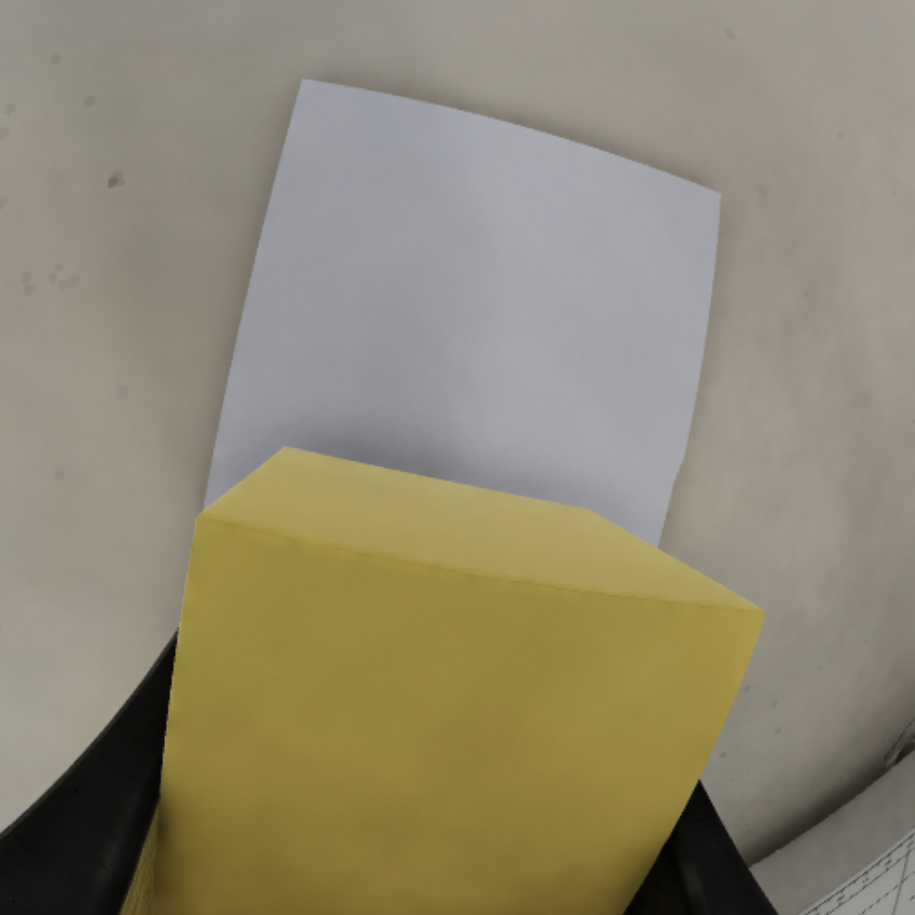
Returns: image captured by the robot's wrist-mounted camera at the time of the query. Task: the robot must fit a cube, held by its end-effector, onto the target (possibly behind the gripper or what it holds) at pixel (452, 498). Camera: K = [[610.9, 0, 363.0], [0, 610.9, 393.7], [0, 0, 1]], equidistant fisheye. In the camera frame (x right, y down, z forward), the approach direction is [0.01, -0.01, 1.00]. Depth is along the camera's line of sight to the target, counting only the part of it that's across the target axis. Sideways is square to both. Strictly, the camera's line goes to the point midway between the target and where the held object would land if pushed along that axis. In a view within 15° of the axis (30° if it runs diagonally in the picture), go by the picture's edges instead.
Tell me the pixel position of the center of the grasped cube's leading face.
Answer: x=405, y=626
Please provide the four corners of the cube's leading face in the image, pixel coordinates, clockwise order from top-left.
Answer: x=283, y=444, x=589, y=507, x=507, y=766, x=231, y=720
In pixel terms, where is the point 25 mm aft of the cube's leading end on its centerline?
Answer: x=415, y=688
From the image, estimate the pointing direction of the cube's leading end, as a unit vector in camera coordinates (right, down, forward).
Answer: [0.00, -0.02, 1.00]
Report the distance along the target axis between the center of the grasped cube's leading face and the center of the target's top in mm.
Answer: Unclear from nearly end-on: about 8 to 23 mm. A look from the side would settle it.
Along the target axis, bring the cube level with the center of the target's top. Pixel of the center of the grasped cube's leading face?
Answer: x=400, y=594
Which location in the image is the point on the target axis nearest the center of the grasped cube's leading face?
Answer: x=466, y=516
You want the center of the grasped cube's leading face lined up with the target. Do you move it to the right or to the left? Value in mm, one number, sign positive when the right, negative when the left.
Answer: 18.1
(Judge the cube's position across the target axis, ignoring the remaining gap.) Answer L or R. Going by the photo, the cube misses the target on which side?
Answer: L
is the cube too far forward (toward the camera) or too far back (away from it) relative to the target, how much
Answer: too far back, 16.7 mm
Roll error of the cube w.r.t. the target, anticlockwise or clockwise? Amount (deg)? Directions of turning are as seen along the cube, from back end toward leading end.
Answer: 0°
